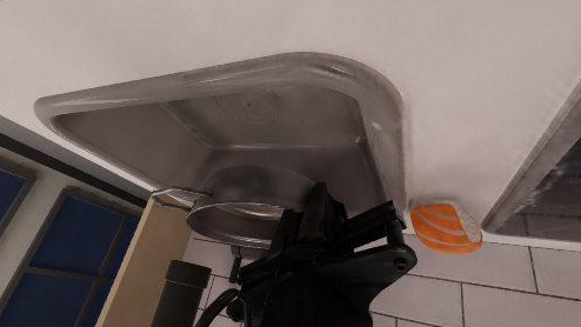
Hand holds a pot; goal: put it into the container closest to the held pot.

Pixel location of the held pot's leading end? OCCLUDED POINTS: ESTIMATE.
(263, 191)
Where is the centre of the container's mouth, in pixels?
(226, 173)
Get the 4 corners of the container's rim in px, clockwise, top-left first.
(29, 118), (369, 75), (393, 220), (184, 201)
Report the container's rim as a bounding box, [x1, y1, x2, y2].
[29, 75, 393, 220]
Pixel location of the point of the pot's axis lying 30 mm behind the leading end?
(259, 230)
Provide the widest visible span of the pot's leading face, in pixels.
114 px
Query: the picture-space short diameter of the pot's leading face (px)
48 px
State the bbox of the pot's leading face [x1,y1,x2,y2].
[206, 162, 320, 211]
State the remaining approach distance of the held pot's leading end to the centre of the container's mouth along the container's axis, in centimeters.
0.66 cm
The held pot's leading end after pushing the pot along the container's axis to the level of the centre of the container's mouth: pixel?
(265, 183)
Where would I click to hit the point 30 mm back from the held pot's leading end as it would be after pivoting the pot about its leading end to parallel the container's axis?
(254, 231)
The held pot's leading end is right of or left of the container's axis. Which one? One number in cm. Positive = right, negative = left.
3.05
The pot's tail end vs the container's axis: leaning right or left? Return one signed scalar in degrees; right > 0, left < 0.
6.4
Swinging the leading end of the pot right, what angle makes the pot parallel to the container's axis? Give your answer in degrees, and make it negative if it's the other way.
6.4
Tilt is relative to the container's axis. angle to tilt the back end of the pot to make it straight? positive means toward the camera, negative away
-6.7°
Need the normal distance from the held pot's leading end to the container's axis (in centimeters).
3.05 cm
